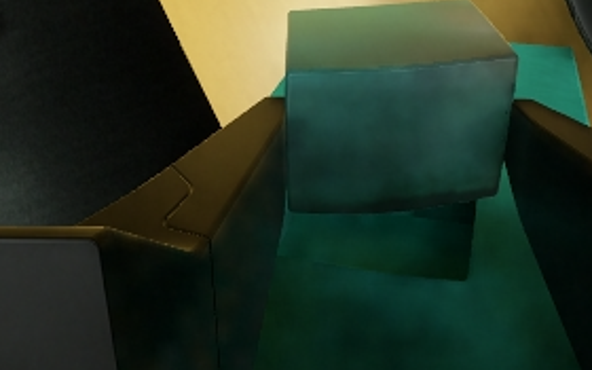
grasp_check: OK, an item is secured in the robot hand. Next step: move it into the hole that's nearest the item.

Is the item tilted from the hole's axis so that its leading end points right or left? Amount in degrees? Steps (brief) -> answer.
Leading end at (382, 164)
30 mm back along its center line: (387, 29)
If it were straight, that would be at (384, 29)
The difference has a component of 2.8 px right
At about 5.36 px/mm, that's 2.8 / 5.36 = 0.5 mm
Its rear end leans asin(0.5 / 30) = 1° that way, so its leading end points left
=> left, 1°
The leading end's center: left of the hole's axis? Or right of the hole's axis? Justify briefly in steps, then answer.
Leading end at (382, 164), hole at (369, 205)
Gap along the axis ≈ 14.5 mm
Pushed straight in, it lands at (382, 220)
Its miss has a component of 13.1 px right
Scale that way ≈ 4.57 px/mm
Offset = 13.1 / 4.57 = 2.9 mm
=> right
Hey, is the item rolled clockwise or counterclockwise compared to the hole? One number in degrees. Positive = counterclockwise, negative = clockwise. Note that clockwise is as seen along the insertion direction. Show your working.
Across its leading end, its midline runs from (288, 169) to (475, 159)
Matched to the hole, that would run from (293, 150) to (479, 178)
So it's rolled about 20° counterclockwise
=> 20
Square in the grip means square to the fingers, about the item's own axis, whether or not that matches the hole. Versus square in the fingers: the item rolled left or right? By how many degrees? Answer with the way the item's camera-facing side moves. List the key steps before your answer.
Across its leading end, its midline runs from (288, 169) to (475, 159)
Square in the fingers, that would run from (288, 164) to (477, 163)
So it's rolled about 4° right
=> right, 4°
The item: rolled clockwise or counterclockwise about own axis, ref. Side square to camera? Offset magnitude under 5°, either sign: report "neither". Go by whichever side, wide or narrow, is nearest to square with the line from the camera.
counterclockwise
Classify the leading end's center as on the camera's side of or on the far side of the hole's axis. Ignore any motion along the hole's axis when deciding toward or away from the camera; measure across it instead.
camera's side
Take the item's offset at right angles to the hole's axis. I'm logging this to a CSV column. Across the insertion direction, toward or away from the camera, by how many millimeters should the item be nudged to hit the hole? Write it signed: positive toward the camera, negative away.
-5.0
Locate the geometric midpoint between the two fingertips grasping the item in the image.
(385, 125)
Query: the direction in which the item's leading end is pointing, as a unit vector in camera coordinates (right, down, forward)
[0.01, 0.92, 0.39]
